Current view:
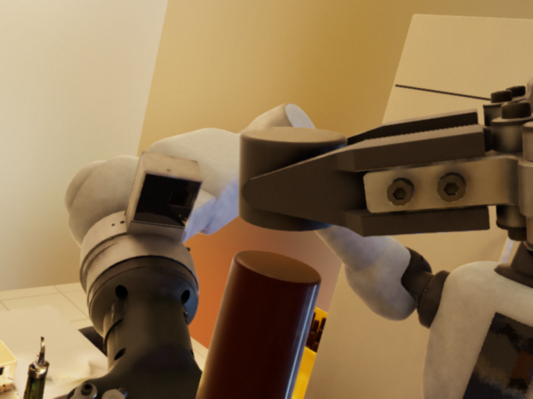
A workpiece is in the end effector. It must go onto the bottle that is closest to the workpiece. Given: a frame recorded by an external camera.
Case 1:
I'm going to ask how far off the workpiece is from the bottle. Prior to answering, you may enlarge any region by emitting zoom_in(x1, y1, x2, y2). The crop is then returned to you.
zoom_in(150, 120, 370, 340)
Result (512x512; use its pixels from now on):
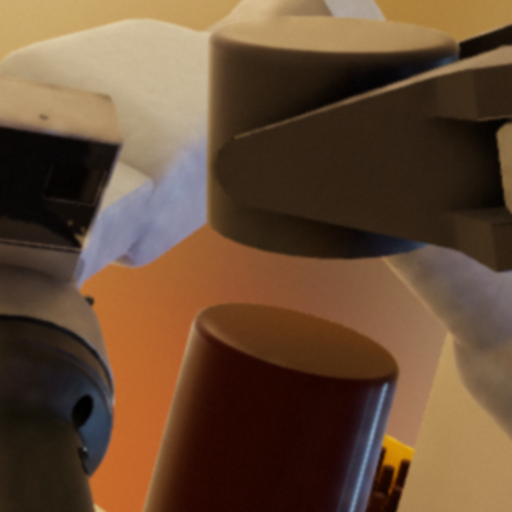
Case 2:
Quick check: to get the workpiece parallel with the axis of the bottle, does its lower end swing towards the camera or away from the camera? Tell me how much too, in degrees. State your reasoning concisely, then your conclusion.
If it were straight, the workpiece would be seen about 80° from end-on
It's seen about 72° from end-on
Its rear end leans 80 - 72 = 8° towards the camera, so its lower end points away from the camera
Answer: Towards, 8°
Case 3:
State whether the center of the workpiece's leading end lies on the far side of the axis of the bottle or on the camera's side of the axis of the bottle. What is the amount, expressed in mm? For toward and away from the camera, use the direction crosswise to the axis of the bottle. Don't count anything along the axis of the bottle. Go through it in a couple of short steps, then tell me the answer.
Lower end at [325, 217], bottle at [298, 337]
Gap along the axis ≈ 16.6 mm
Pushed straight on, it lands at [294, 336]
Its miss has a component of 0.2 px away from the camera
Scale that way ≈ 2.18 px/mm
Offset = 0.2 / 2.18 = 0.1 mm
Answer: Far side, 0.1 mm
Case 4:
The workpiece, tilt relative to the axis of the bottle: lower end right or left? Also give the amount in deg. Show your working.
Lower end at [325, 217]
20 mm back along its center line: [332, 64]
If it were straight, that would be at [364, 66]
The difference has a component of 31.4 px left
At about 7.98 px/mm, that's 31.4 / 7.98 = 3.9 mm
Its rear end leans asin(3.9 / 20) = 11° that way, so its lower end points right
Answer: Right, 11°
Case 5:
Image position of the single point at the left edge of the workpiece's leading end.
[207, 209]
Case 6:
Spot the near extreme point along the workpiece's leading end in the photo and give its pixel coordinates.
[318, 258]
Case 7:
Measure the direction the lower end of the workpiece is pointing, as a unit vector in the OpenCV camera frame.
[-0.03, 0.96, 0.29]
